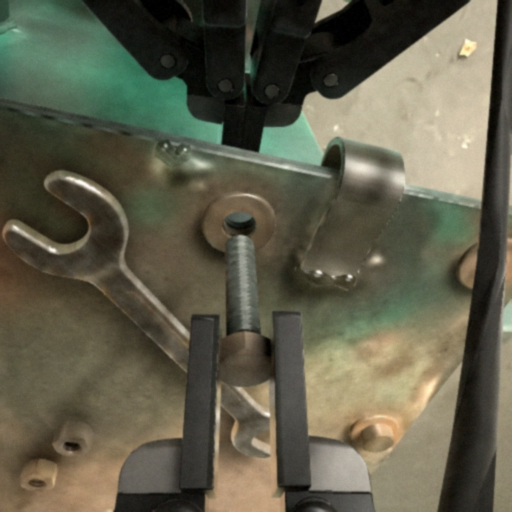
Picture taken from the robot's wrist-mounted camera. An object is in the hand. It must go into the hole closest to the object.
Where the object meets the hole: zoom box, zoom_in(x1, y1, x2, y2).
zoom_in(180, 180, 330, 330)
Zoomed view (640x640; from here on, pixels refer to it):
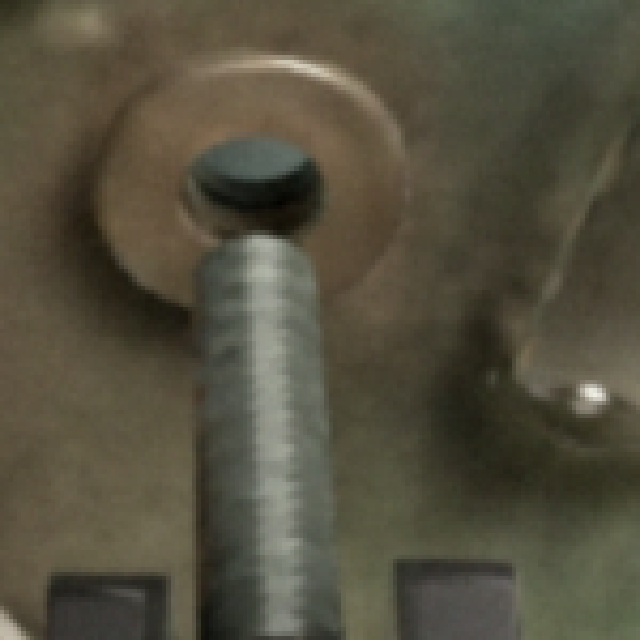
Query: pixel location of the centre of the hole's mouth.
(252, 197)
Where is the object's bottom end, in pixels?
(254, 275)
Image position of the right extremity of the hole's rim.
(326, 191)
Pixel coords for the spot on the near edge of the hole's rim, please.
(246, 134)
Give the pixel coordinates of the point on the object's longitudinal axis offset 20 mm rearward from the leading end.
(263, 475)
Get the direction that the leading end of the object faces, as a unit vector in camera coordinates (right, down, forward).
[-0.05, -0.68, 0.73]
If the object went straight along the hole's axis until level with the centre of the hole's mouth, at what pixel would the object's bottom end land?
(249, 217)
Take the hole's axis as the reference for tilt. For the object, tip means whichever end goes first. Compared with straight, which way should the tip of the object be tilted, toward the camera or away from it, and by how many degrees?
Away from the camera, 5°
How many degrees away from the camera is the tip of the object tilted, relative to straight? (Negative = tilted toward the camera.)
-5°
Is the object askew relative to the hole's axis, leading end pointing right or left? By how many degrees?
1° right
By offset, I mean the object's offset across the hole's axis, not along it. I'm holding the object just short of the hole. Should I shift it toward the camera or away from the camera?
I should shift it toward the camera.
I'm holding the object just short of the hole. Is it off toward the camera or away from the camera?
It's off away from the camera.
